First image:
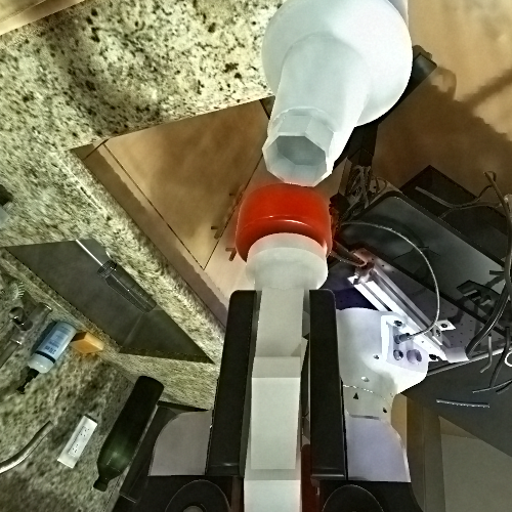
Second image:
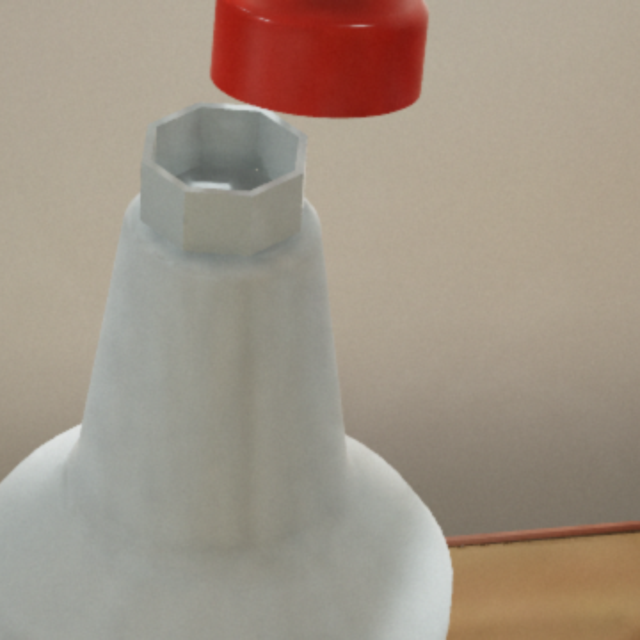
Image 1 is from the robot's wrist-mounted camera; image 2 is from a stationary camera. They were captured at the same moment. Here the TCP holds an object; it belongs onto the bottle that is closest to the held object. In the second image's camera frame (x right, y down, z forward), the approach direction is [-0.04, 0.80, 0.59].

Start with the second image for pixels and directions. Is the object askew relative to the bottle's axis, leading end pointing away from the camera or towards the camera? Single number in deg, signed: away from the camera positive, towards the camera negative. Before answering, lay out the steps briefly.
If it were straight, the object would be seen about 57° from end-on
It's seen about 71° from end-on
Its rear end leans 71 - 57 = 14° away from the camera, so its leading end points towards the camera
Answer: -14
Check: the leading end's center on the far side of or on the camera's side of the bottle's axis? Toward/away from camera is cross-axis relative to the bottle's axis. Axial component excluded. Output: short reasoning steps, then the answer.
The second image: leading end at (315, 81), bottle at (225, 148)
The first image: leading end at (284, 216), bottle at (296, 160)
Let g be the gap along the axis, d the offset away from the second image's camera, and s the offset to the right in the second image
s ≈ 13.7 mm
In the second image it looks 10.9 mm out along the axis: 0.83 g + 0.56 d - 0.01 s = 10.9
In the first image it looks 3.2 mm across the axis (right is positive): 0.89 d + 0.46 s = 3.2
Solving: g = 15.6 mm, d = -3.5 mm
Answer: camera's side
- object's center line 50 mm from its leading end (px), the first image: (279, 364)
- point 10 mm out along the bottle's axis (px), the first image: (289, 178)
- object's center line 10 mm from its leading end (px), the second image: (321, 20)
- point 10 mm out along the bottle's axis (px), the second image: (227, 95)
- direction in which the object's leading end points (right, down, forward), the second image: [-0.08, 0.92, 0.38]
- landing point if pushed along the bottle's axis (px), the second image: (311, 165)
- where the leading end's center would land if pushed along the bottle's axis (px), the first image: (294, 187)
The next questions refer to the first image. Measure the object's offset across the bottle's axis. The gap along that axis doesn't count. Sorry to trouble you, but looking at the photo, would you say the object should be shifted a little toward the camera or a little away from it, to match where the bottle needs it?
toward
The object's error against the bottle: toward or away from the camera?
Away
